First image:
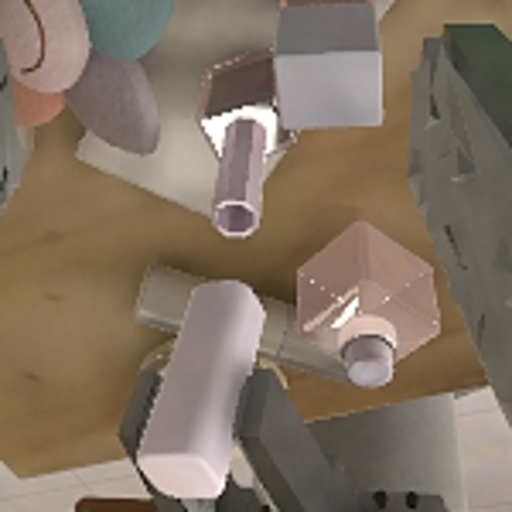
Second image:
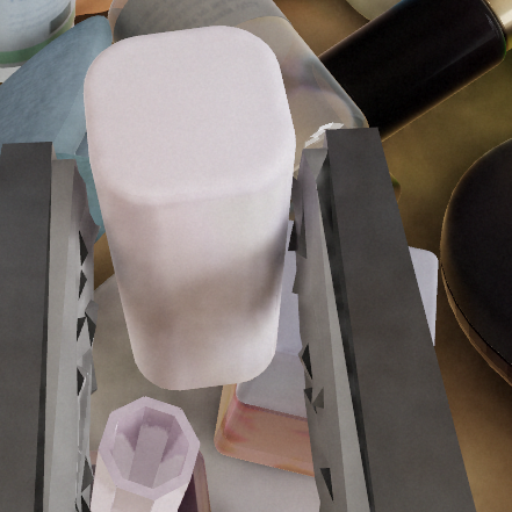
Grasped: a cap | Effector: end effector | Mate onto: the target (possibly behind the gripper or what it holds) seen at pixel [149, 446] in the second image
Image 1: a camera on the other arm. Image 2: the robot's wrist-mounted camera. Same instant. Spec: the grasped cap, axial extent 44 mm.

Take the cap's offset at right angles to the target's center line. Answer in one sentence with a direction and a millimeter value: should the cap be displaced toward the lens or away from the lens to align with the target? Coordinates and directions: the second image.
It should be displaced 5.1 mm toward the lens.
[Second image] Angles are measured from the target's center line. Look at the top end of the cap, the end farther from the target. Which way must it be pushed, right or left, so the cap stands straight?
Right
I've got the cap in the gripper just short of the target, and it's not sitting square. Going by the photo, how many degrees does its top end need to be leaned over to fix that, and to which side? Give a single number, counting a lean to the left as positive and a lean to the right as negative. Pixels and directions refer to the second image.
-8°
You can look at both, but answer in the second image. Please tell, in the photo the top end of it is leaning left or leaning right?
left
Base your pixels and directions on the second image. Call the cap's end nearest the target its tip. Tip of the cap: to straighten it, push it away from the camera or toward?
Toward
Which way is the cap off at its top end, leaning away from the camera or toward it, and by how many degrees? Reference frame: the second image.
Toward the camera, 3°
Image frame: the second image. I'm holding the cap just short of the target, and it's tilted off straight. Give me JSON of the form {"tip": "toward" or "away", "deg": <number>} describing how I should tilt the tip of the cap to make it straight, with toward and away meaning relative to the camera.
{"tip": "toward", "deg": 3}
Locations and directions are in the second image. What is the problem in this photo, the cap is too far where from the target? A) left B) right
B
